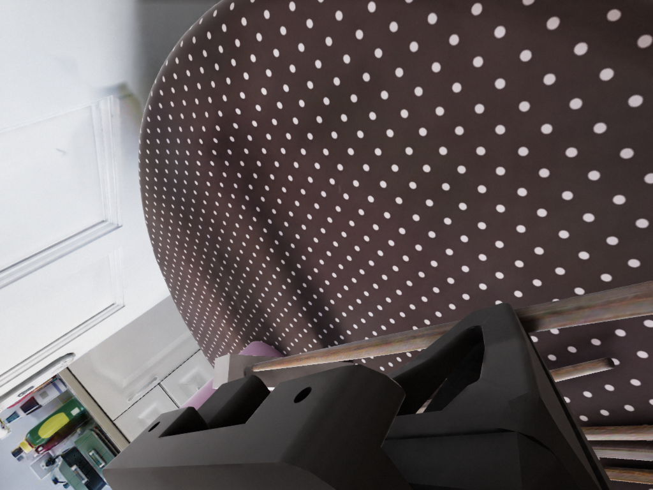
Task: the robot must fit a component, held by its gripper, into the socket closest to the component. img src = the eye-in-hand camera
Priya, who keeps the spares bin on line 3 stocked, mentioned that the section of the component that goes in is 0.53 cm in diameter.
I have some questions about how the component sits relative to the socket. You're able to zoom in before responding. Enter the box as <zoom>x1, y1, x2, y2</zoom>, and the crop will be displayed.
<zoom>220, 330, 320, 430</zoom>
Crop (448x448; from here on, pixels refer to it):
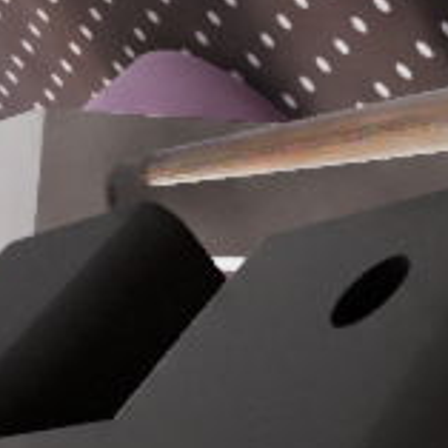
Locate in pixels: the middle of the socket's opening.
(134, 190)
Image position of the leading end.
(153, 169)
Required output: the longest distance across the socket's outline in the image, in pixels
65
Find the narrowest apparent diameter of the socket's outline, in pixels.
58
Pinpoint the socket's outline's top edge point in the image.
(129, 158)
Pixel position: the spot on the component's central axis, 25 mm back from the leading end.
(233, 154)
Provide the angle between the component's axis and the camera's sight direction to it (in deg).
26
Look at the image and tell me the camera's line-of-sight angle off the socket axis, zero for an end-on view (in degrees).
22
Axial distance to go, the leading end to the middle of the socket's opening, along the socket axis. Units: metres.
0.0039 m
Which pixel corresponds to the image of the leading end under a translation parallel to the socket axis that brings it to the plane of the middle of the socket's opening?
(143, 171)
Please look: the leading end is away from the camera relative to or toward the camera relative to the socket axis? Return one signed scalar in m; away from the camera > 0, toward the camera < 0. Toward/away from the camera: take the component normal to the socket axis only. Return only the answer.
+0.0020
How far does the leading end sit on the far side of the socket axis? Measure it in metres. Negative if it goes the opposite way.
+0.0020
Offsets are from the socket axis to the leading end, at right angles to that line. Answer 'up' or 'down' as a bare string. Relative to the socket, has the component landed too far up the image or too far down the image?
up
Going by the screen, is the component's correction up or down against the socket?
The correction is down on the screen.
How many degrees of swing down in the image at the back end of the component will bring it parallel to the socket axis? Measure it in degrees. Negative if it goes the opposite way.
-1
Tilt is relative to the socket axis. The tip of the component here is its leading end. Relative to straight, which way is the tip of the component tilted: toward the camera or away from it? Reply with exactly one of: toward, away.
toward
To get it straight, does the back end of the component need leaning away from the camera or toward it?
Toward the camera
